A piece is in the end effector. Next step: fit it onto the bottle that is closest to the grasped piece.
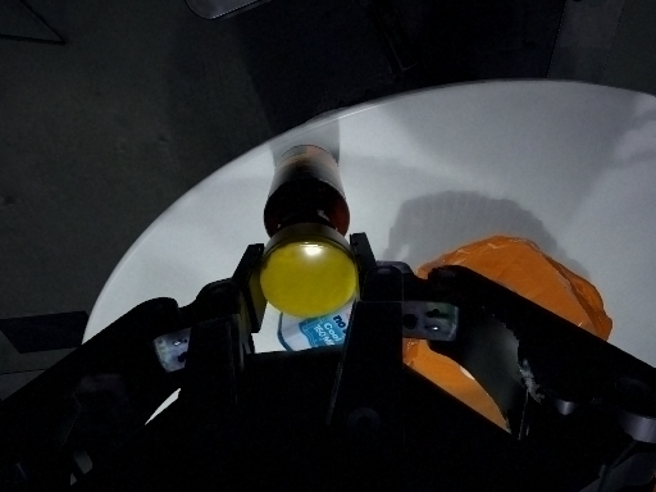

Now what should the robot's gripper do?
Move the piece 4.3 mm further from the camera. Then guide it straight on.
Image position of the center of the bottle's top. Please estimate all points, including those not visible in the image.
(307, 242)
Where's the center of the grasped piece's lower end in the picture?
(308, 262)
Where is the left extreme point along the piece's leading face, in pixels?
(262, 262)
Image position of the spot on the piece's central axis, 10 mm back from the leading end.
(308, 276)
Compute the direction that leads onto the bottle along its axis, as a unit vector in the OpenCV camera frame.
[-0.05, -0.52, 0.85]
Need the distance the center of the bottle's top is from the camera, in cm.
16.7 cm
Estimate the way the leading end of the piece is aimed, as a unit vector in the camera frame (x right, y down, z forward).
[-0.06, -0.54, 0.84]
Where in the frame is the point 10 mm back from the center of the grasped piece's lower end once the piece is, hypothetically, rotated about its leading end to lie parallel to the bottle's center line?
(308, 275)
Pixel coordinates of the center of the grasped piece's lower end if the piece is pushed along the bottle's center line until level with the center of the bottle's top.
(308, 234)
